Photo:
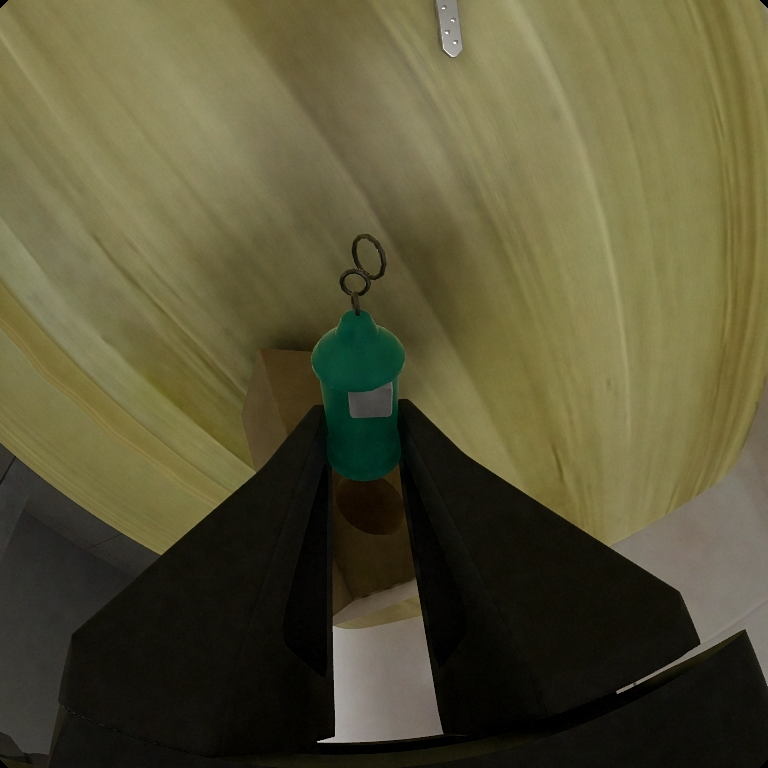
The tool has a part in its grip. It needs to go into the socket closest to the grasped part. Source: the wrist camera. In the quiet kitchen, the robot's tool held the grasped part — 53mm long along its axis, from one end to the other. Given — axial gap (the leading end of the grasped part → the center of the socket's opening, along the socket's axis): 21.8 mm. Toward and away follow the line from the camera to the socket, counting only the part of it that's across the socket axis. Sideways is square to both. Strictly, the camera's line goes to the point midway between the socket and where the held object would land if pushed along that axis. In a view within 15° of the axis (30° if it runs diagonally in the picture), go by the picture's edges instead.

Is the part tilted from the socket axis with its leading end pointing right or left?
Right
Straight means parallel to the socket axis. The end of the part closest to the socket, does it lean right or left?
It leans right.
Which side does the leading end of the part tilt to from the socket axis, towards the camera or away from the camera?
Away
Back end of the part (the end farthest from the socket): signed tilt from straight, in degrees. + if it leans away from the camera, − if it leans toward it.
-18°
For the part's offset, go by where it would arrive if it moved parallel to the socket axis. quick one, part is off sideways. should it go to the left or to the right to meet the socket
to the right
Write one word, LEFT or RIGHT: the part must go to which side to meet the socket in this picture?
RIGHT
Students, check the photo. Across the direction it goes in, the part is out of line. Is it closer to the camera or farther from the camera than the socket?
Closer
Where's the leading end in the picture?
[364, 449]
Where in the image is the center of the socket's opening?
[372, 503]
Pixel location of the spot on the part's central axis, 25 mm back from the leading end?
[359, 376]
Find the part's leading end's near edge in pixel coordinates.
[346, 479]
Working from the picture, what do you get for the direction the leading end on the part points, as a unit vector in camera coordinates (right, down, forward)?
[0.00, 0.72, 0.70]
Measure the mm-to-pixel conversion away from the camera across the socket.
2.5
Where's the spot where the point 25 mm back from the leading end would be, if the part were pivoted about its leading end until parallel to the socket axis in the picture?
[410, 375]
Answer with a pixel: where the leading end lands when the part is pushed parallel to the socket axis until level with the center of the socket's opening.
[335, 495]
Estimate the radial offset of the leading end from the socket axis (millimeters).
12
